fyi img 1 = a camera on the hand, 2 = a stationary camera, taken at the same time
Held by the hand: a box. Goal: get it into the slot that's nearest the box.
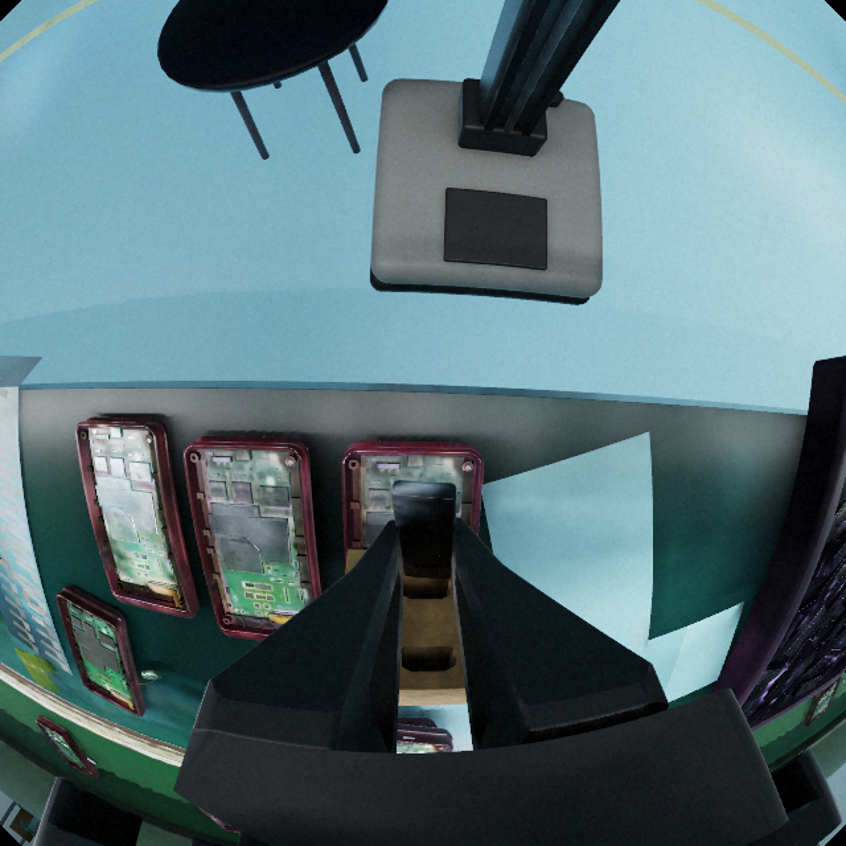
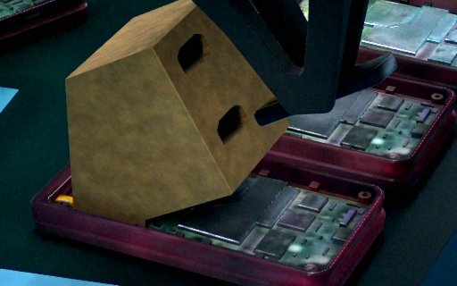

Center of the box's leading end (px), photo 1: (428, 572)
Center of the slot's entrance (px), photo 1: (425, 588)
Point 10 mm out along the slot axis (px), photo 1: (427, 576)
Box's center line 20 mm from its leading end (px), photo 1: (426, 542)
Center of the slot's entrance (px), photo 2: (232, 124)
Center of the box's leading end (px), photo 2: (264, 113)
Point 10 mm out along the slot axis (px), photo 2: (257, 116)
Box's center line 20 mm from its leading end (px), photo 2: (316, 93)
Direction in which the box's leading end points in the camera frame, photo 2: [-0.80, 0.29, 0.52]
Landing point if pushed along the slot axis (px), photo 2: (231, 123)
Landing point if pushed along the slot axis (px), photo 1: (426, 589)

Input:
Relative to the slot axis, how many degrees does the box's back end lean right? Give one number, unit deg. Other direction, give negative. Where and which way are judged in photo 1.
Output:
-4

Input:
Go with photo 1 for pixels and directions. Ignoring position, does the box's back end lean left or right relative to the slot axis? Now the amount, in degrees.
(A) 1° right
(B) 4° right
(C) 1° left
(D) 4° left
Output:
D

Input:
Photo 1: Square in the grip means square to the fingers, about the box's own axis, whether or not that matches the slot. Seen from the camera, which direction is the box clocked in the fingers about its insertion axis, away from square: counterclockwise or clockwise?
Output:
clockwise

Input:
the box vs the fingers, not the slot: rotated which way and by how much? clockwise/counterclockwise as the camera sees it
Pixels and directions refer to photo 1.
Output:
clockwise, 7°

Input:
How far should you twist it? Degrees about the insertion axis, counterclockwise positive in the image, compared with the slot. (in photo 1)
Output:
+7

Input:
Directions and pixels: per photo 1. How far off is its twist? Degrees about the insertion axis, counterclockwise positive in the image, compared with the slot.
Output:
-7
